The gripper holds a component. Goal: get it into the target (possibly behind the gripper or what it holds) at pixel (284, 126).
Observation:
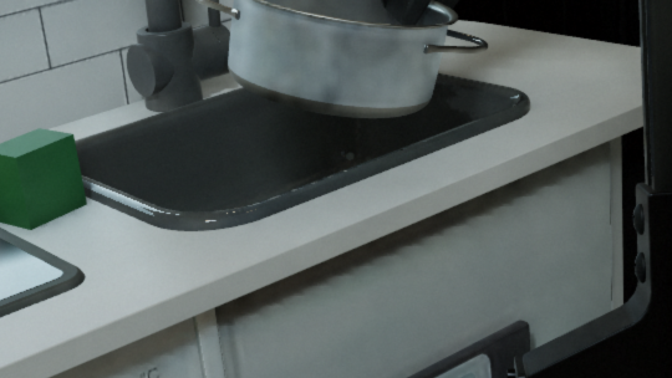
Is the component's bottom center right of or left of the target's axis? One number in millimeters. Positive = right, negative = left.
25.7
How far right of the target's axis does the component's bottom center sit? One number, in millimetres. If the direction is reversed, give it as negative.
25.7
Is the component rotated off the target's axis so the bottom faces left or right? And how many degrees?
15° left
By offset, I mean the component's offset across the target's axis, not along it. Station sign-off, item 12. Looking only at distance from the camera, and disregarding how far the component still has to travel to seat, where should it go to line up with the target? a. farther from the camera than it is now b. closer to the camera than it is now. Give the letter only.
a
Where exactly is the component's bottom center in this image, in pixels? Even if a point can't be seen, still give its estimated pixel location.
(327,93)
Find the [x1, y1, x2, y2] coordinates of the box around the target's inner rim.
[34, 57, 537, 223]
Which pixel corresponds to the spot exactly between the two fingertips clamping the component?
(407,17)
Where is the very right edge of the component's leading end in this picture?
(417,105)
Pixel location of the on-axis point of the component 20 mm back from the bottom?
(333,56)
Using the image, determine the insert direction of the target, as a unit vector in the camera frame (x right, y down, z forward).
[0.12, 0.91, 0.40]
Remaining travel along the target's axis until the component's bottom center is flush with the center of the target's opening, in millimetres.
19.7 mm
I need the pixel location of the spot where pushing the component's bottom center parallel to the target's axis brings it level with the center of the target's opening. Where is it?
(331,127)
